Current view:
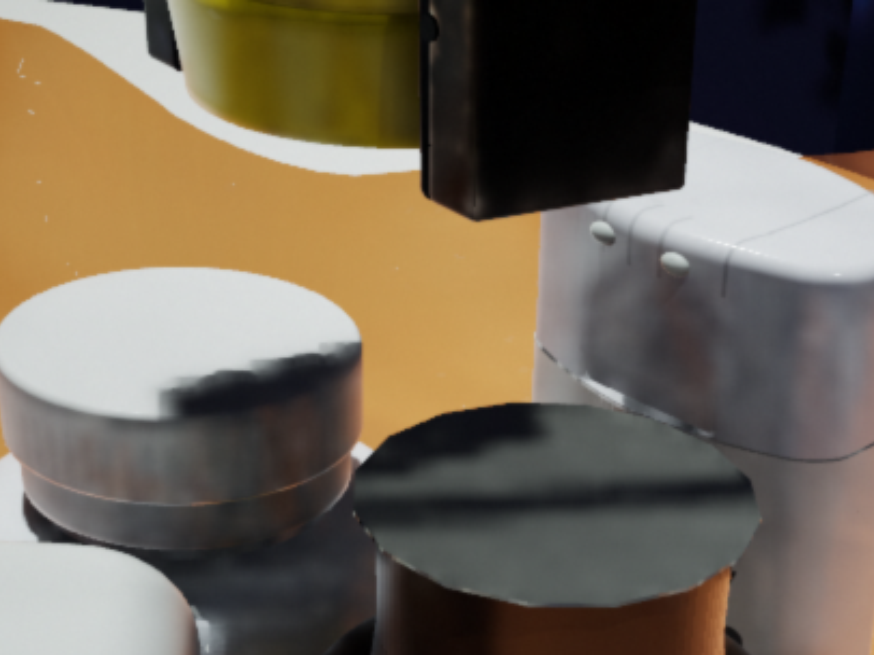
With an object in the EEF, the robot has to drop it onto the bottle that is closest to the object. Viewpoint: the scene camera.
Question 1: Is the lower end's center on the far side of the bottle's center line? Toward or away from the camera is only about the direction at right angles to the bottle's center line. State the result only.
yes
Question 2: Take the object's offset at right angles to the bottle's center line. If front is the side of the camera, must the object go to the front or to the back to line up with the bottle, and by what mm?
To the front, 14 mm.
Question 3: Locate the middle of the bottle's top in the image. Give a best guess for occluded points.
(559, 494)
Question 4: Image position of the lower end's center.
(424, 70)
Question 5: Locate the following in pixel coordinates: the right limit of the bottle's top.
(760, 502)
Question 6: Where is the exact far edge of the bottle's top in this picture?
(555, 401)
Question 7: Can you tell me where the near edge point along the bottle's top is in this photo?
(562, 605)
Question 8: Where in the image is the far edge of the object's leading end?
(433, 5)
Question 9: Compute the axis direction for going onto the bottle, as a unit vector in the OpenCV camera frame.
[-0.12, 0.83, 0.54]
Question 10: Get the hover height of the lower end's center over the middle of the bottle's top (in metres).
0.033
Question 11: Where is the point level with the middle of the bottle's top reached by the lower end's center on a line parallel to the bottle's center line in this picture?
(421, 414)
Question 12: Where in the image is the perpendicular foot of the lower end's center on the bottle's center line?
(578, 138)
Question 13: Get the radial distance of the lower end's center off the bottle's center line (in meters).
0.019
